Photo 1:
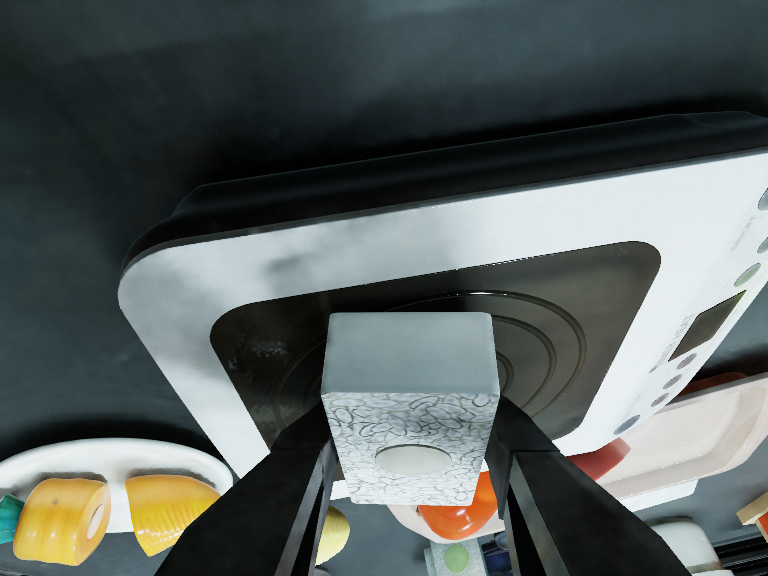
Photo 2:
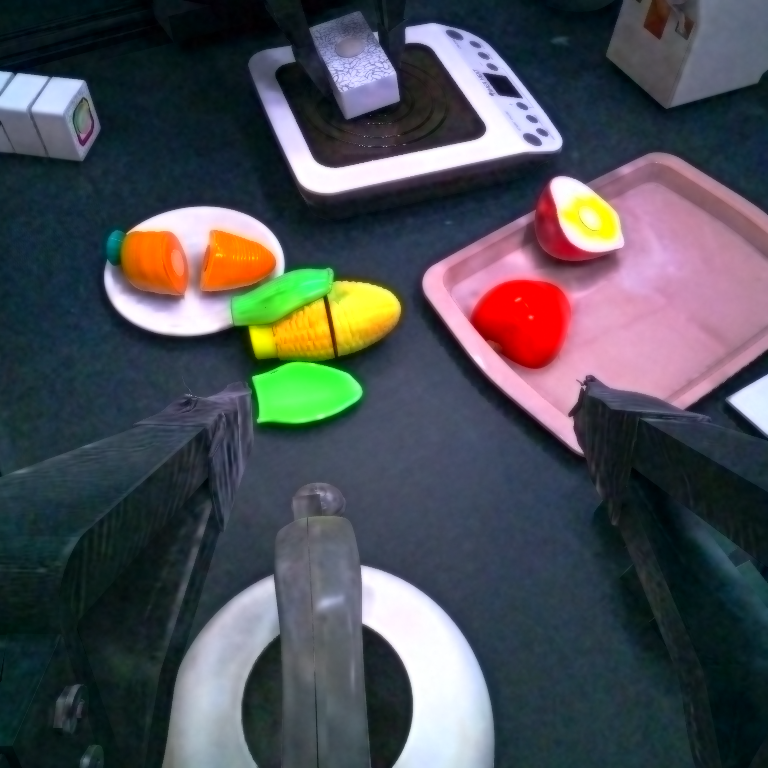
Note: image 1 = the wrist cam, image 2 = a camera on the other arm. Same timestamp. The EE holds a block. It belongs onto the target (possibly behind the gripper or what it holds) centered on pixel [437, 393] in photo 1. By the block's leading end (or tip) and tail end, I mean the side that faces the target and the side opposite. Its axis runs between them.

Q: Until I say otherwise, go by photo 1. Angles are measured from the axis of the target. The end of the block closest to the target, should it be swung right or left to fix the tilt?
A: It should be swung left.

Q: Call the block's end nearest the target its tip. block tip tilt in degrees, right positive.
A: 11

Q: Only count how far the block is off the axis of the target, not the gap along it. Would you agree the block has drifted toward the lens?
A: Yes

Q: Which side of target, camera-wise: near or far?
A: Near.

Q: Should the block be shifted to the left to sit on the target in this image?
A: No

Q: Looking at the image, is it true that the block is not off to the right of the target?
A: Yes
